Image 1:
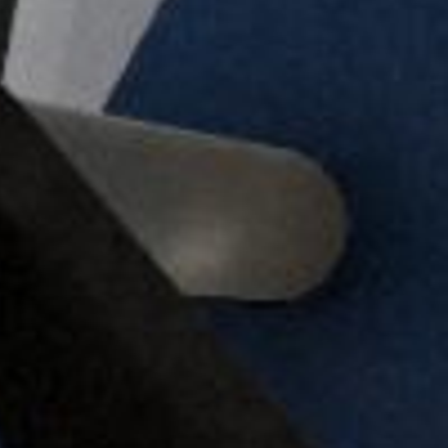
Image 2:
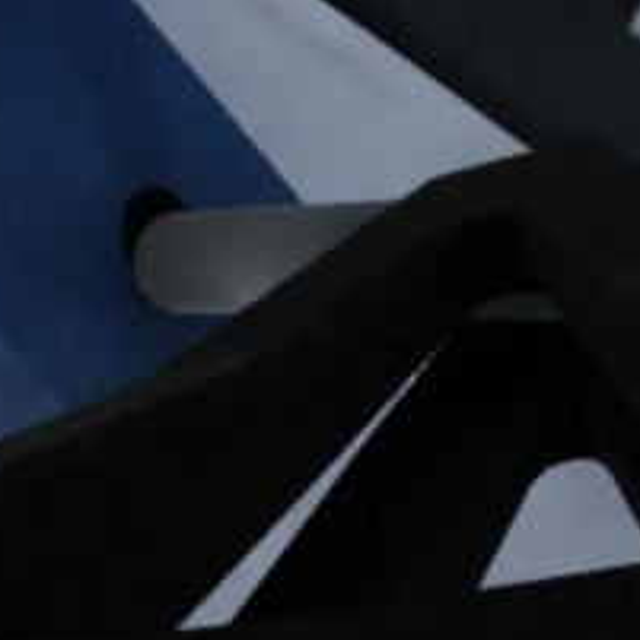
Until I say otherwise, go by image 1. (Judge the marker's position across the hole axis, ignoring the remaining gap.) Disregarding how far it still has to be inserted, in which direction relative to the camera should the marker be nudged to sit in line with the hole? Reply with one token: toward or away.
away

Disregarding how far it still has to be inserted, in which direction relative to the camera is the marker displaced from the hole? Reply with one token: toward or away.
toward

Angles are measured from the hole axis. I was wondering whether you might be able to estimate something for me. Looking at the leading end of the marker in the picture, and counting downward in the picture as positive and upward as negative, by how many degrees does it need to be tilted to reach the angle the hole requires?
+3°

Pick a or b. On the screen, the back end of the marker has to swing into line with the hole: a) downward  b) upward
b

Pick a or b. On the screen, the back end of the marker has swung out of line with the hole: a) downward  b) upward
a

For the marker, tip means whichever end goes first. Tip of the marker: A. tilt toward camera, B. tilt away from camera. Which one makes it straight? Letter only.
A

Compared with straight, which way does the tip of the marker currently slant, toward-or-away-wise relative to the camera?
Away from the camera

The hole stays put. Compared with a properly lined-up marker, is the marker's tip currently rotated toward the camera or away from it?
The tip is rotated 9° away from the camera.
